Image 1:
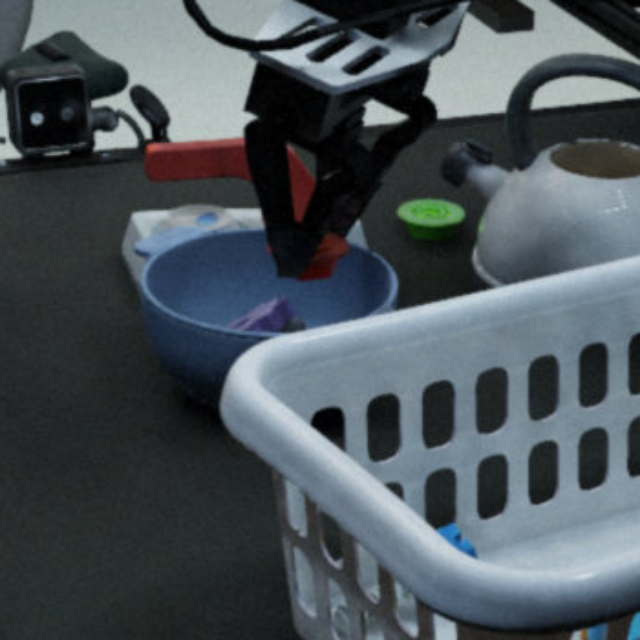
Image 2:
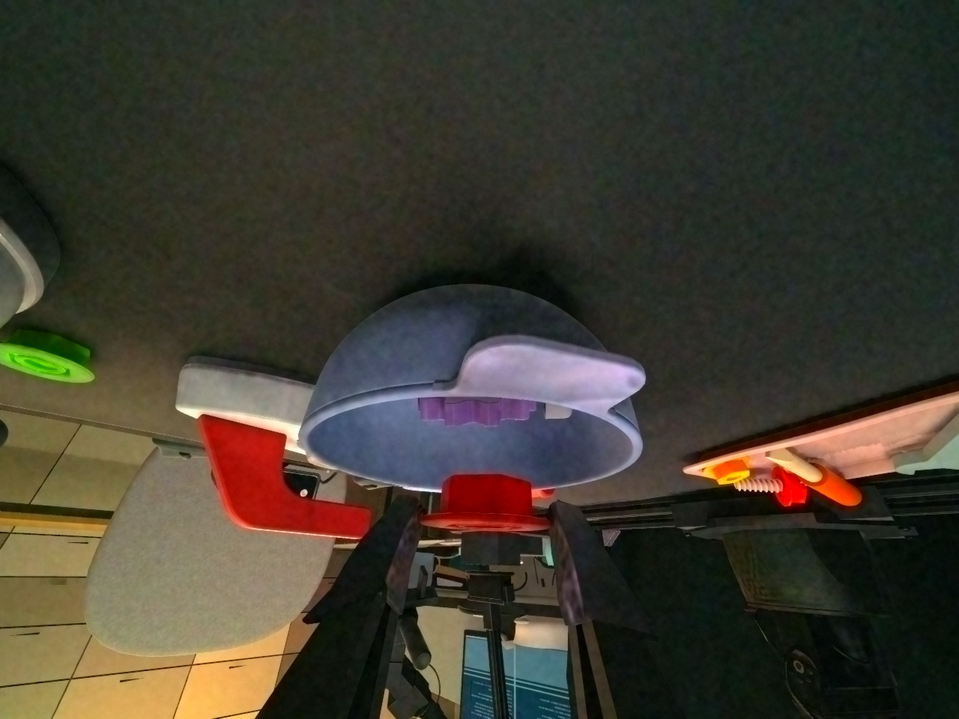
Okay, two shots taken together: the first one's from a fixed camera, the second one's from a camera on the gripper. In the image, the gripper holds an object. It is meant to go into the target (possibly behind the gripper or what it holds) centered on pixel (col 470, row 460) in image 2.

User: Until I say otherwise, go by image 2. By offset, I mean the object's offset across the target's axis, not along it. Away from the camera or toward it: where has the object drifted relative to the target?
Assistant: Toward it
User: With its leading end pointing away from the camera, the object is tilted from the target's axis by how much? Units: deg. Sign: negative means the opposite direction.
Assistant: -1
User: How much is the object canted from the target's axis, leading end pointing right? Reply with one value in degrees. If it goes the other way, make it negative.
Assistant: 0
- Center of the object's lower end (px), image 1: (308, 270)
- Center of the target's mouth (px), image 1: (270, 279)
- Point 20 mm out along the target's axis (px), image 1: (270, 239)
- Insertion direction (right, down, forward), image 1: [-0.02, 0.88, 0.47]
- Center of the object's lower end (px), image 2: (485, 481)
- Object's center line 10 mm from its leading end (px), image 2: (484, 518)
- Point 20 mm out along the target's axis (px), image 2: (468, 519)
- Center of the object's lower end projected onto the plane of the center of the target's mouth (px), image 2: (486, 442)
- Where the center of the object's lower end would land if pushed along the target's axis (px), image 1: (307, 294)
